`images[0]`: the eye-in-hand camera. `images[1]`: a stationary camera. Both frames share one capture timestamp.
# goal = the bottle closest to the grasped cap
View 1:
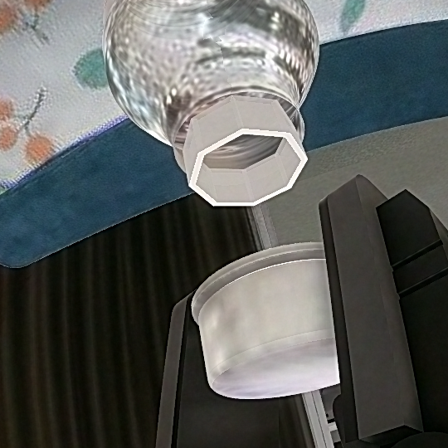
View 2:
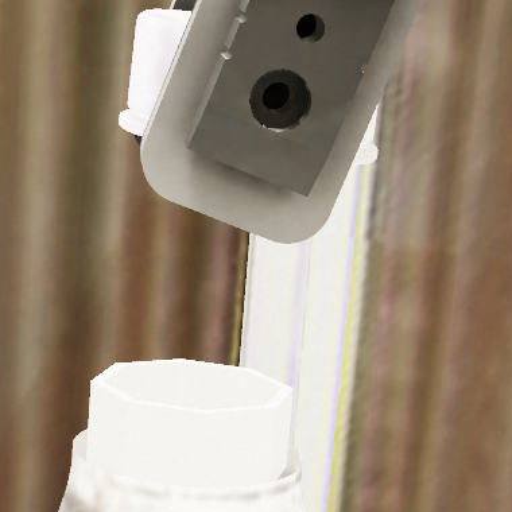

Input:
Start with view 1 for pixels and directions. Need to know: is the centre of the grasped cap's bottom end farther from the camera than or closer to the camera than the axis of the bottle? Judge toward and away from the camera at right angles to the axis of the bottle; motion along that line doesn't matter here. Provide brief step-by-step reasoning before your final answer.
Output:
View 1: leading end at (286, 294), bottle at (248, 171)
View 2: leading end at (247, 141), bottle at (193, 384)
Let g be the gap along the axis, d the offset away from view 1's camera, and s the offset to the right in view 1
s ≈ 0.3 mm
In view 1 it looks 20.9 mm out along the axis: 0.77 g + 0.64 d = 20.9
In view 2 it looks 4.3 mm across the axis (right is positive): -0.85 d - 0.52 s = 4.3
Solving: g = 31.5 mm, d = -5.2 mm
Final answer: Closer
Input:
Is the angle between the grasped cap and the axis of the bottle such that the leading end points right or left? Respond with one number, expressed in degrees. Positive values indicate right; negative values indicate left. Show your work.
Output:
Leading end at (286, 294)
10 mm back along its center line: (299, 350)
If it were straight, that would be at (302, 350)
The difference has a component of 2.9 px left
At about 6.35 px/mm, that's 2.9 / 6.35 = 0.5 mm
Its rear end leans asin(0.5 / 10) = 3° that way, so its leading end points right
Final answer: 3
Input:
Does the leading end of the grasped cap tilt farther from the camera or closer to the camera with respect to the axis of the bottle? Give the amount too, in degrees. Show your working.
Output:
Leading end at (286, 294)
10 mm back along its center line: (299, 350)
If it were straight, that would be at (302, 350)
The difference has a component of 0.6 px closer to the camera
At about 1.62 px/mm, that's 0.6 / 1.62 = 0.4 mm
Its rear end leans asin(0.4 / 10) = 2° that way, so its leading end points farther from the camera
Final answer: Farther, 2 degrees
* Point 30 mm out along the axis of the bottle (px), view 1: (285, 297)
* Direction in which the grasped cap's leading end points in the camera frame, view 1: [-0.19, -0.91, 0.36]
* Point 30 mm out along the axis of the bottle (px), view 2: (211, 149)
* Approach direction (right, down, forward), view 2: [-0.08, 0.96, 0.27]
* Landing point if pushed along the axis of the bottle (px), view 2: (226, 392)
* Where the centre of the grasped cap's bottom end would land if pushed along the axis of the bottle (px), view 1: (245, 155)
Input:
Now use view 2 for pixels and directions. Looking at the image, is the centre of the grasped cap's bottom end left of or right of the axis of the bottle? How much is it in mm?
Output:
Right, 4.3 mm
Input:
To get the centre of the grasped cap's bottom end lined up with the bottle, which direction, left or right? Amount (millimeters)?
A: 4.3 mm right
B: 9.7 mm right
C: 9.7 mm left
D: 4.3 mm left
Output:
D
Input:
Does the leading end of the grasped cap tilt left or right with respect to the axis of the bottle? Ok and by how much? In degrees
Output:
Left, 3 degrees
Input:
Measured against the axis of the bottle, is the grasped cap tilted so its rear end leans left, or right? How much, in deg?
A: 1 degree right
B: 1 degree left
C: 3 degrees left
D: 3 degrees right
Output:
D
